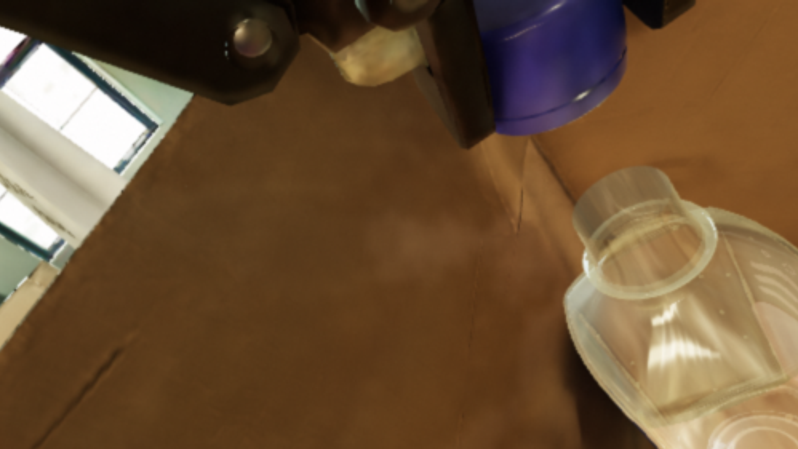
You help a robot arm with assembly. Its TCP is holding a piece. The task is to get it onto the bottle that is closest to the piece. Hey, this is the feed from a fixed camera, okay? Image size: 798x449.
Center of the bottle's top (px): (618, 202)
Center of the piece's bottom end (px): (547, 87)
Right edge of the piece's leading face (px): (624, 50)
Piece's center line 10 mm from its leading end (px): (535, 44)
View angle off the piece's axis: 58 deg
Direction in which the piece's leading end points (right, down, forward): [0.49, 0.57, 0.66]
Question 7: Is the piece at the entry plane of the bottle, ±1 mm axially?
No
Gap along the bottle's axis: 37 mm
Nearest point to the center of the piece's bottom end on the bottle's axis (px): (550, 87)
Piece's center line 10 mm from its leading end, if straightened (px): (524, 49)
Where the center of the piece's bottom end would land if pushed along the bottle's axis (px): (615, 201)
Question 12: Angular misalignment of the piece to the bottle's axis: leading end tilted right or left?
Left
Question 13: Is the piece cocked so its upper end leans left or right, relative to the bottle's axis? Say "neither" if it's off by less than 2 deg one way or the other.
Right
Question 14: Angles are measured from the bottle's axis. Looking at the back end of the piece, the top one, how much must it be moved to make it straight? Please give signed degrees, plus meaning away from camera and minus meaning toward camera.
+4°
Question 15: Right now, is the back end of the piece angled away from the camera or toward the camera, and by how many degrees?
Toward the camera, 4 degrees
